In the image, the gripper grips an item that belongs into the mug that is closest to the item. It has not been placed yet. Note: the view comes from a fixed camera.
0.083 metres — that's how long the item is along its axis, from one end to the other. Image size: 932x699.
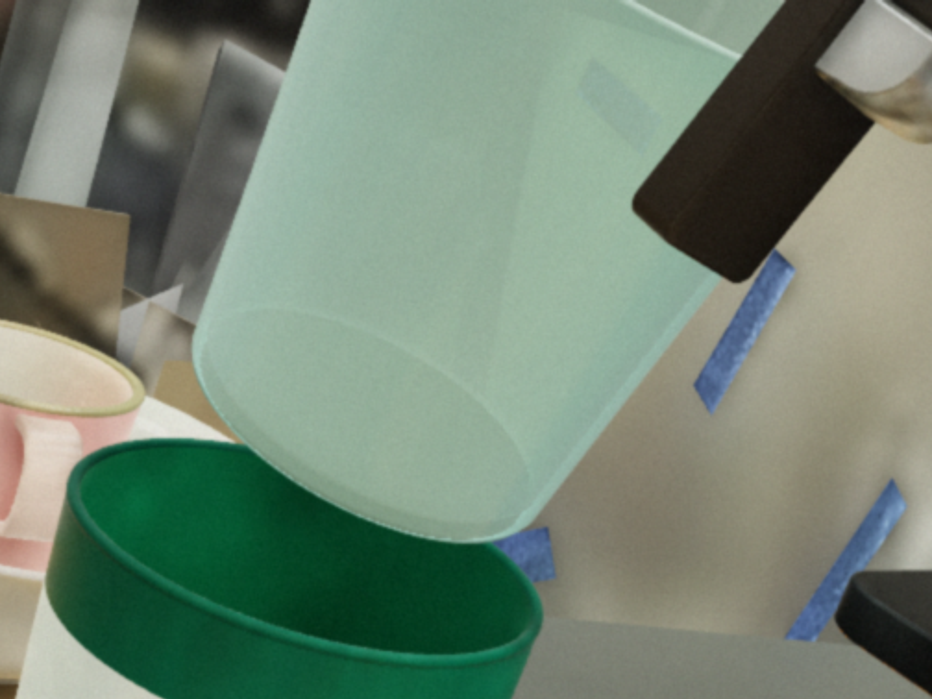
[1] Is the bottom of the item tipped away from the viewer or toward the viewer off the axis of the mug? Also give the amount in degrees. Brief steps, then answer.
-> If it were straight, the item would be seen about 73° from end-on
It's seen about 64° from end-on
Its top leans 73 - 64 = 9° toward the viewer, so its bottom points away from the viewer
Final answer: 9° away
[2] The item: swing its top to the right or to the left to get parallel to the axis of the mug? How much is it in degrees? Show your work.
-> Bottom at (366, 425)
50 mm back along its center line: (517, 147)
If it were straight, that would be at (468, 113)
The difference has a component of 56.0 px to the right
At about 6.95 px/mm, that's 56.0 / 6.95 = 8.1 mm
Its top leans asin(8.1 / 50) = 9° that way, so its bottom points to the left
Final answer: 9° left
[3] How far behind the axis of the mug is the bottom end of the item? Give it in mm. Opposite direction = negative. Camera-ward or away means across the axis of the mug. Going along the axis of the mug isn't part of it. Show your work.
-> Bottom at (366, 425), mug at (312, 538)
Gap along the axis ≈ 17.4 mm
Pushed straight in, it lands at (333, 527)
Its miss has a component of 17.2 px away from the viewer
Scale that way ≈ 2.25 px/mm
Offset = 17.2 / 2.25 = 7.6 mm
Final answer: +7.6
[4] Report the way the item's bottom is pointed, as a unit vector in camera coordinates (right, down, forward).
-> [-0.47, 0.79, 0.40]
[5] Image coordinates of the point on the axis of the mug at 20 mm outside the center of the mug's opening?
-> (351, 418)
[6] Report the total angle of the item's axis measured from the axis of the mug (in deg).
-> 13
